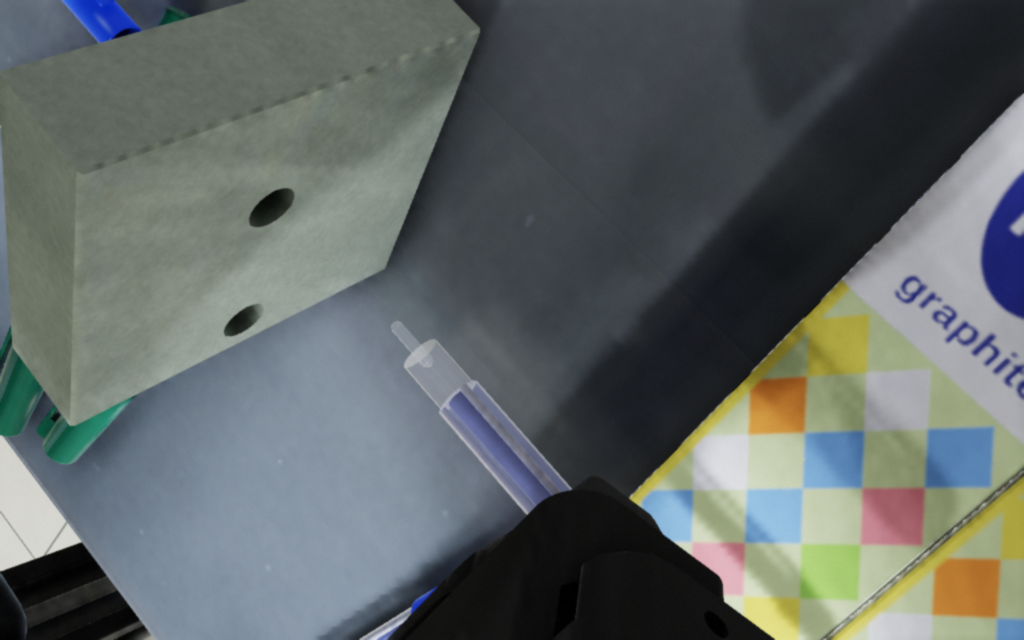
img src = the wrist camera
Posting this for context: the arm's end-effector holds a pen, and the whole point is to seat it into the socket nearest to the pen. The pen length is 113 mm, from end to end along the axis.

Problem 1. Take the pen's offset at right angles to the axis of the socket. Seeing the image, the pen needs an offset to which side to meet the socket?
The left
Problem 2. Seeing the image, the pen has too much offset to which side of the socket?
The right
